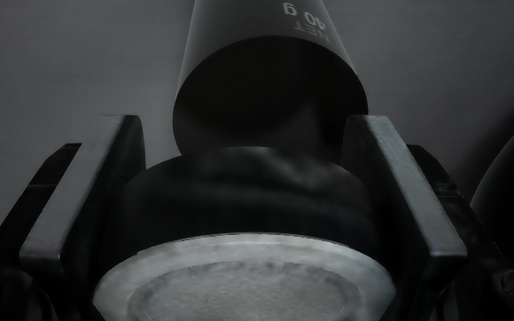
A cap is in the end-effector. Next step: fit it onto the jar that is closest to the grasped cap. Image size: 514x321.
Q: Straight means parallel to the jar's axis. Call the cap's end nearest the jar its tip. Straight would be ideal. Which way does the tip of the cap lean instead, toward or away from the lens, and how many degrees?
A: Toward the lens, 13°

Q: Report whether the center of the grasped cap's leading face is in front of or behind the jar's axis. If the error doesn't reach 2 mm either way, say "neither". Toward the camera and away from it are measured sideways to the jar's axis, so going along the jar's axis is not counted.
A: neither

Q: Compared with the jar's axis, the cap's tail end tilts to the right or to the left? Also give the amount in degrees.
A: Left, 1 deg
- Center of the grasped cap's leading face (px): (243, 231)
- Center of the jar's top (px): (270, 127)
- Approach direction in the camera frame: [-0.04, -0.59, 0.80]
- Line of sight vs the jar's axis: 35 deg
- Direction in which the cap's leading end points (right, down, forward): [-0.03, -0.76, 0.65]
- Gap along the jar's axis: 28.4 mm
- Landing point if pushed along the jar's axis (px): (241, 127)
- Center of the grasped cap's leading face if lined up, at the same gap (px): (283, 231)
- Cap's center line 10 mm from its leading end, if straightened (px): (245, 286)
